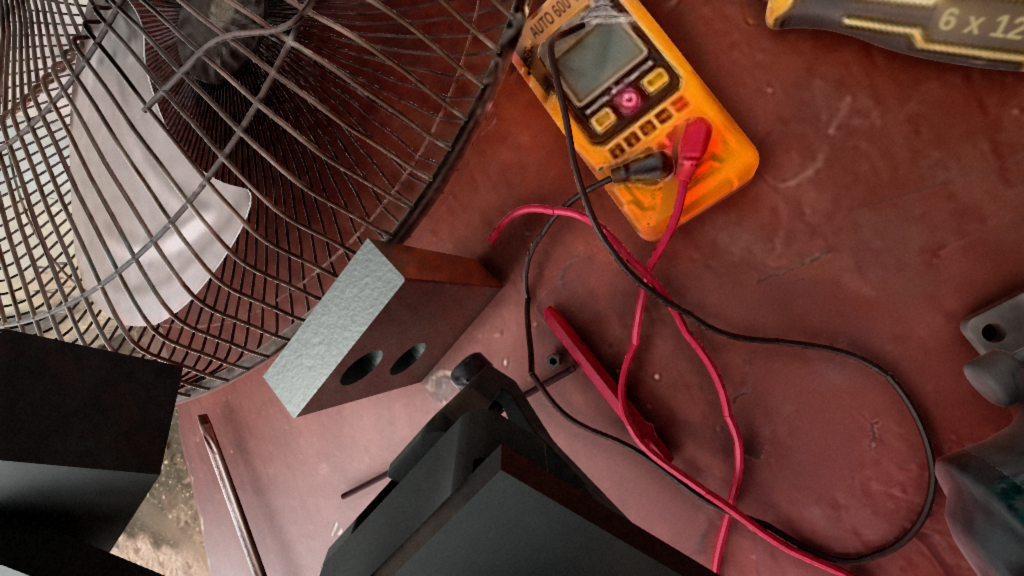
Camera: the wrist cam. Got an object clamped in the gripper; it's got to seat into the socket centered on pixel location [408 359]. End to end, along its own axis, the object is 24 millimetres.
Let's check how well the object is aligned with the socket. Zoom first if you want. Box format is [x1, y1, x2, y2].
[350, 240, 580, 470]
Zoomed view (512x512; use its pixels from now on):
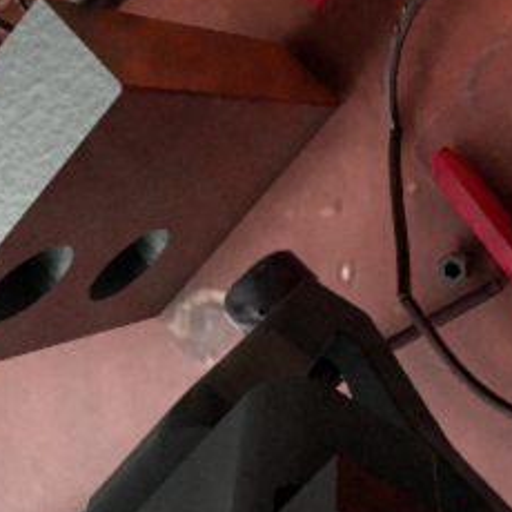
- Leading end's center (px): [252, 276]
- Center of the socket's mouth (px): [129, 265]
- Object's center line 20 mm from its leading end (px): [326, 358]
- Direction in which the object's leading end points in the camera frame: [-0.68, -0.68, 0.28]
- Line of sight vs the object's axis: 76.1°
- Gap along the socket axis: 19.6 mm
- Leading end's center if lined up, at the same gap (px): [195, 341]
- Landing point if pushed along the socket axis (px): [183, 200]

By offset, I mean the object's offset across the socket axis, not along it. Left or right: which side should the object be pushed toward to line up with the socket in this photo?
left

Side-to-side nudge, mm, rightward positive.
-15.3 mm

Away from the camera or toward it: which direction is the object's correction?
Away from the camera.
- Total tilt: 0.1°
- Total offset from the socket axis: 17.2 mm
